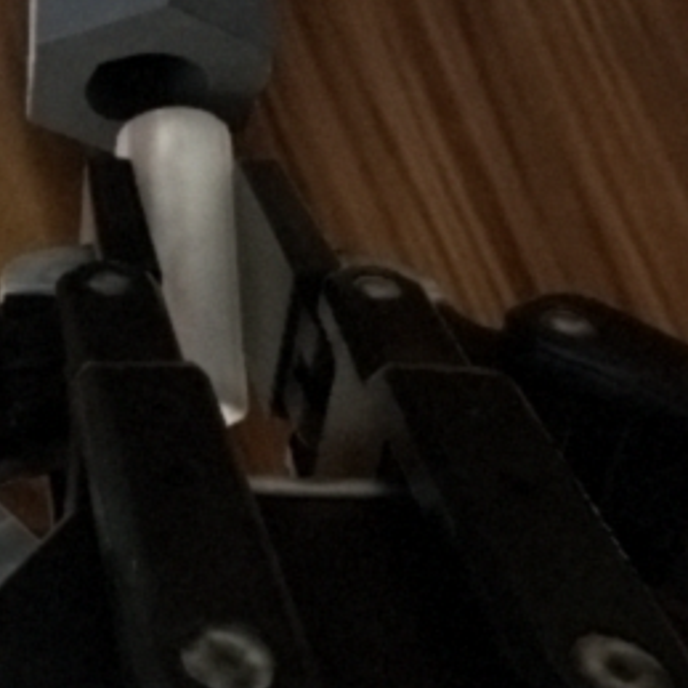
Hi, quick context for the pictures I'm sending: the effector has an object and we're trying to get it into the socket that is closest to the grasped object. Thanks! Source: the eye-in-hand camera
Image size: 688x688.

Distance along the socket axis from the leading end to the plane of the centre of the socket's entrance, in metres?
0.0022 m

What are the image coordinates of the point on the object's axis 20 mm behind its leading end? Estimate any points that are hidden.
(176, 248)

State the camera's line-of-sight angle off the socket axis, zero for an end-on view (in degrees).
55

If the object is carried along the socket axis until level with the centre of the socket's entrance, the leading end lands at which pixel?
(170, 120)

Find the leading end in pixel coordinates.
(170, 131)

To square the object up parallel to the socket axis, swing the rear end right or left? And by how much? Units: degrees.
0 degrees

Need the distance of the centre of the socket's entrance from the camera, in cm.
17.2 cm

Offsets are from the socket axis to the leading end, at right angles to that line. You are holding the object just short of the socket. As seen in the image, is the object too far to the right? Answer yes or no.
Yes

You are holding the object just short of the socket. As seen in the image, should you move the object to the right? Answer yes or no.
No

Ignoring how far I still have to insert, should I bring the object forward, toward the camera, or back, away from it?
I should bring it forward.

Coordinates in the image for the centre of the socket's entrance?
(146, 90)

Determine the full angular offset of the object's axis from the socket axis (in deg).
4
